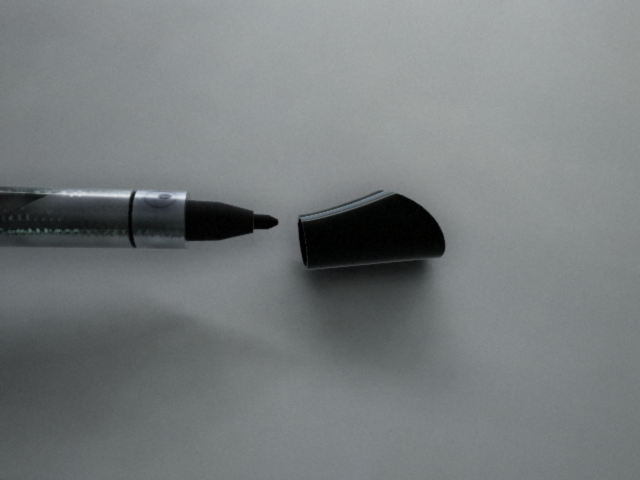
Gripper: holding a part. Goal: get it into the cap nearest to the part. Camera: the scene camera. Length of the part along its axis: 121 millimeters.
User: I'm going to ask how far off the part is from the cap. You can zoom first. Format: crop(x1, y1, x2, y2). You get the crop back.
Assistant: crop(150, 110, 340, 300)
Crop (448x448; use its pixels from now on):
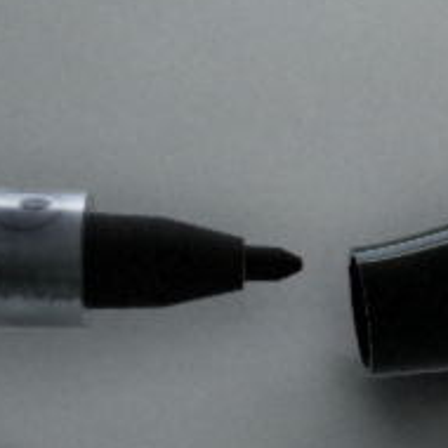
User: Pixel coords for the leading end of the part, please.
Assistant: (303, 264)
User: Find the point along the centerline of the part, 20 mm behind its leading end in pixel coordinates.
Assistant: (124, 260)
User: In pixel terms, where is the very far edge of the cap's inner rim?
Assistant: (353, 312)
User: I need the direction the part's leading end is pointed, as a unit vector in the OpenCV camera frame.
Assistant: [0.99, 0.01, 0.15]
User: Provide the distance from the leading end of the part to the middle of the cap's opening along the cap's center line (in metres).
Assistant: 0.006
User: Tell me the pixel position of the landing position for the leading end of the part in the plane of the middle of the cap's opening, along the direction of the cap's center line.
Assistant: (356, 257)
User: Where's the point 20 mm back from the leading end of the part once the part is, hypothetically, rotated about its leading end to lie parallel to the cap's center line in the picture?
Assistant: (126, 286)
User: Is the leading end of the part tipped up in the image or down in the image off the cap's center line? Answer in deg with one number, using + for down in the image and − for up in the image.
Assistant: 8
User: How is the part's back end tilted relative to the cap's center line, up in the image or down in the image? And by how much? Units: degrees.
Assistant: 8° up
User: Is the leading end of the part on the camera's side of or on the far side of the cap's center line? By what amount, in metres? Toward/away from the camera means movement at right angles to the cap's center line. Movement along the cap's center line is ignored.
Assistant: Unclear from this view: somewhere between 0.011 m to the camera's side and 0.000 m. I'd look again from closer, or from another side.
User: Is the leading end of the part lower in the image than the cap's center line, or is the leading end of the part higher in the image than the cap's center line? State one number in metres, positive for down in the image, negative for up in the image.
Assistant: -0.006
